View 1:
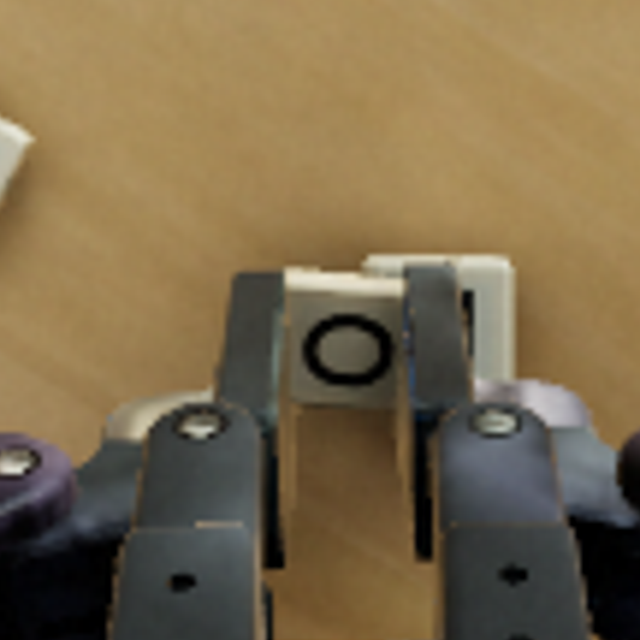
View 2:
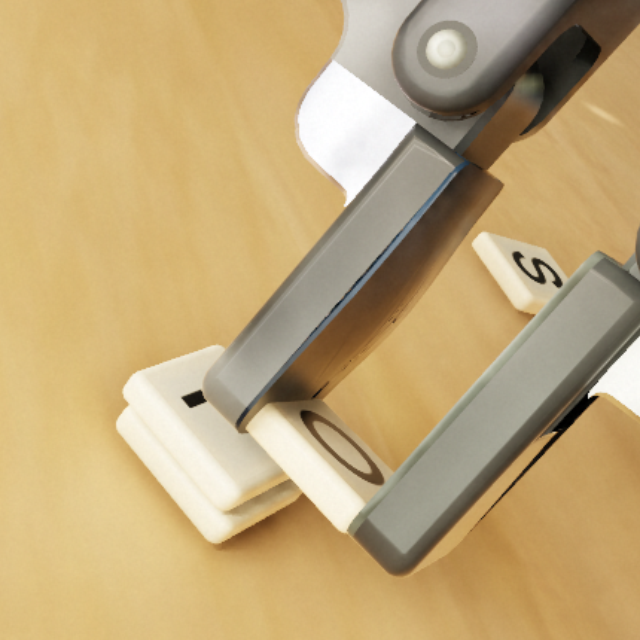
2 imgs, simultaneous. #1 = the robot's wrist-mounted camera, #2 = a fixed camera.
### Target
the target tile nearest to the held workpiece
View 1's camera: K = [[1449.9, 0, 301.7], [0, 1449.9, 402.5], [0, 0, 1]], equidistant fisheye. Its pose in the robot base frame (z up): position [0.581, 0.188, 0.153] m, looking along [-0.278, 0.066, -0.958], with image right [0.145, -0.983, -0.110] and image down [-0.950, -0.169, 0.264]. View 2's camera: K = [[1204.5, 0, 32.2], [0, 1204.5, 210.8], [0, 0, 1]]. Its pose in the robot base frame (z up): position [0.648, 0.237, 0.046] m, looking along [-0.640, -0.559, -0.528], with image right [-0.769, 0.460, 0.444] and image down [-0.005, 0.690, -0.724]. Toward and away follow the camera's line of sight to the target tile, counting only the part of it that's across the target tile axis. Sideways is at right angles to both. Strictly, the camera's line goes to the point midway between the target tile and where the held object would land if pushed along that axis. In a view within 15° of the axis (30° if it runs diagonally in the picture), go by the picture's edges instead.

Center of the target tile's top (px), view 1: x=442, y=331
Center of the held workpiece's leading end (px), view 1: x=348, y=335
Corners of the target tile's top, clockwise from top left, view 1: x=370, y=261, x=513, y=261, x=512, y=399, x=373, y=399
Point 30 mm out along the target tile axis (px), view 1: x=438, y=388
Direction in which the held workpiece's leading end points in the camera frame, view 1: [0.02, -0.53, 0.85]
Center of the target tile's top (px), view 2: x=229, y=411
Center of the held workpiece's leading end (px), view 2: x=318, y=473
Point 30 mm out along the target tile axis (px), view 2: x=380, y=230
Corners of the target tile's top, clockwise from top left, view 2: x=131, y=369, x=222, y=338, x=324, y=452, x=238, y=496
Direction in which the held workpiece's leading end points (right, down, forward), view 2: [-0.57, 0.78, 0.27]
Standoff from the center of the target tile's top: 4 mm
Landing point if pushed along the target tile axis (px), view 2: x=300, y=493
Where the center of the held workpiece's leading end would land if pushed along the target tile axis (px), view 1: x=350, y=329
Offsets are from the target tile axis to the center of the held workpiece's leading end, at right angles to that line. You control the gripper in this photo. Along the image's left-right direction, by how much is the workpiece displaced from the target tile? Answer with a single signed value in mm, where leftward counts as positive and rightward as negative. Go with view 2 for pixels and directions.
-12 mm
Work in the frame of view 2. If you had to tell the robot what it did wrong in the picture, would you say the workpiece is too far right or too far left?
I'd say it's too far right.
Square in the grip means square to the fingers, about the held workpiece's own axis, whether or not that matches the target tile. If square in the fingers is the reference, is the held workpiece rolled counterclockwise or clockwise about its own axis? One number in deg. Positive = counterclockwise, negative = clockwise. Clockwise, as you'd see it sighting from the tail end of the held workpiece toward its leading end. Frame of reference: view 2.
-7
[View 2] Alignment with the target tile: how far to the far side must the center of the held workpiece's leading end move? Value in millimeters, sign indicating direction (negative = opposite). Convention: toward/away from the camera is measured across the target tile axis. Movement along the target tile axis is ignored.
3
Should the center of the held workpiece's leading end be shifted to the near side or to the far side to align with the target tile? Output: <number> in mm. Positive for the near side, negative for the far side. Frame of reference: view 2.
-3
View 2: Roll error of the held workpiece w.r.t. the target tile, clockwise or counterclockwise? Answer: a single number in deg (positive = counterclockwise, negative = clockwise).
-8
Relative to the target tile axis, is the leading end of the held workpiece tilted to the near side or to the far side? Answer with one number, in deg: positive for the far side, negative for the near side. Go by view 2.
-17
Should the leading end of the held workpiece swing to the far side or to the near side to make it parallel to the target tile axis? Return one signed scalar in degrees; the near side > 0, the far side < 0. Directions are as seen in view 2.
-17
